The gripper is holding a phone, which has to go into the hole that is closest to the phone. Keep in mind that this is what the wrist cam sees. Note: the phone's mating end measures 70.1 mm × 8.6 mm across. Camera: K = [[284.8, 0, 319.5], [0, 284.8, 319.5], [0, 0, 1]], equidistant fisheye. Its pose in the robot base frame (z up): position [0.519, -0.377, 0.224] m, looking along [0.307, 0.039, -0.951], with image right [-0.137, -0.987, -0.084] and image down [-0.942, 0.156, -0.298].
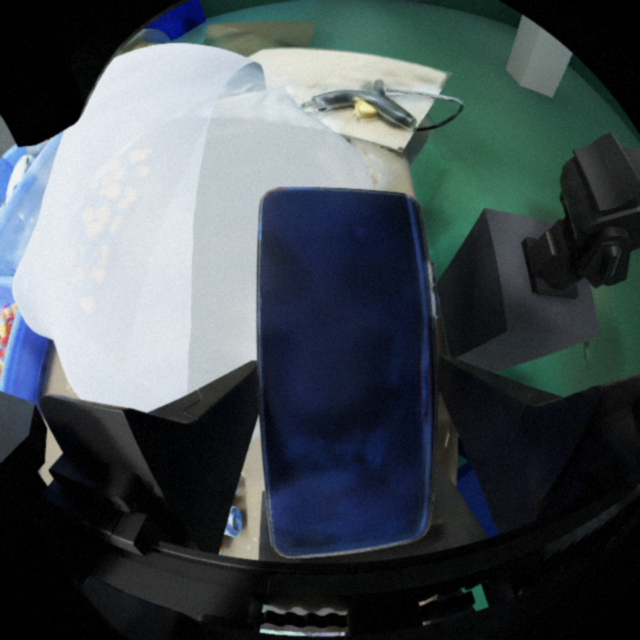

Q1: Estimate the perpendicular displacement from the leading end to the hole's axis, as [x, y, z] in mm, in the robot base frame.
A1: [1.1, -9.5, -1.8]

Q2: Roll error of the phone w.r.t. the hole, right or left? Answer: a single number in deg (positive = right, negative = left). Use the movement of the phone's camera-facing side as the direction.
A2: 1

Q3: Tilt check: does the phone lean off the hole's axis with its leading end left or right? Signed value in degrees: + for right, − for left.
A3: -6

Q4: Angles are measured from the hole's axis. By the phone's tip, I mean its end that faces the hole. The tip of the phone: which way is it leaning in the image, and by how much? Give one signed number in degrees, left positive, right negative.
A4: 6°

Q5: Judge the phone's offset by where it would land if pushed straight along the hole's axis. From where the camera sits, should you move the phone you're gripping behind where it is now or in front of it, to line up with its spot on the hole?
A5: Behind

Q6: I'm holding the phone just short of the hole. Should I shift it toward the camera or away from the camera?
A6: I should shift it away from the camera.

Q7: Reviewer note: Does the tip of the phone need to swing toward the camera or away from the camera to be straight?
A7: The tip needs to swing 22° away from the camera.

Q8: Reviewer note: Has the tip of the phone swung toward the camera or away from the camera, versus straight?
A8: The tip has swung 22° toward the camera.

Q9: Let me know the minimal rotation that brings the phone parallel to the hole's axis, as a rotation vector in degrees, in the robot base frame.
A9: [-4, -22, 5]

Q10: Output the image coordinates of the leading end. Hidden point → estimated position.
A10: [353, 549]

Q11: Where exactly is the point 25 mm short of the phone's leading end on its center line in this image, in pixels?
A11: [353, 505]

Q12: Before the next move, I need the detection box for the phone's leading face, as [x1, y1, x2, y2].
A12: [282, 533, 420, 559]

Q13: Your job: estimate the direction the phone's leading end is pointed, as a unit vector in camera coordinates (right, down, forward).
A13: [0.03, 0.99, -0.11]

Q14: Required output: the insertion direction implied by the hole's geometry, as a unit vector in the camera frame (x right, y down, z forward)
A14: [0.16, 0.95, 0.26]

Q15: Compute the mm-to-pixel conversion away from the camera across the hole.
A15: 1.7

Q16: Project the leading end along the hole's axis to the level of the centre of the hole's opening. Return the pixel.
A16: [354, 556]
